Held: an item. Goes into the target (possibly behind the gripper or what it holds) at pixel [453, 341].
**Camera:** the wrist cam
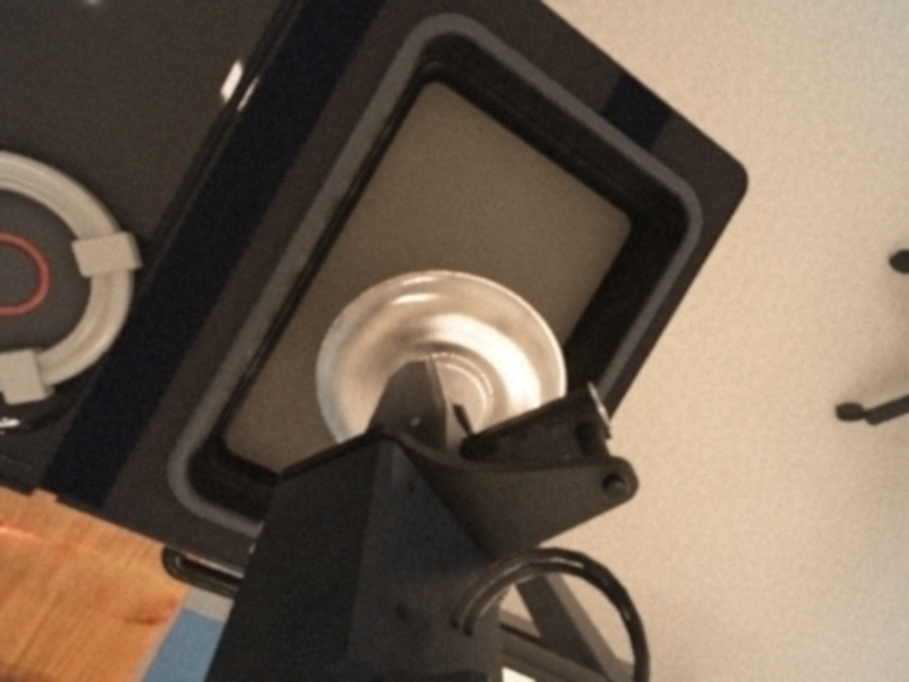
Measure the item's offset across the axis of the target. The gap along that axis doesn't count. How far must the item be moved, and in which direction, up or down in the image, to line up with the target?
15.6 mm up
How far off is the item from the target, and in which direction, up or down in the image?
15.6 mm down
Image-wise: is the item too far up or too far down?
Too far down
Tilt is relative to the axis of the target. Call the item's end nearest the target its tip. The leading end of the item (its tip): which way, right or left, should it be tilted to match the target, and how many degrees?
Left, 12.2°
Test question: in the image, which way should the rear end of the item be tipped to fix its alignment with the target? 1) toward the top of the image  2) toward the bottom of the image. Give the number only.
1
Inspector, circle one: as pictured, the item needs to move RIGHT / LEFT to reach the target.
Right
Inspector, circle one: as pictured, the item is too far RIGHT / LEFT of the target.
Left
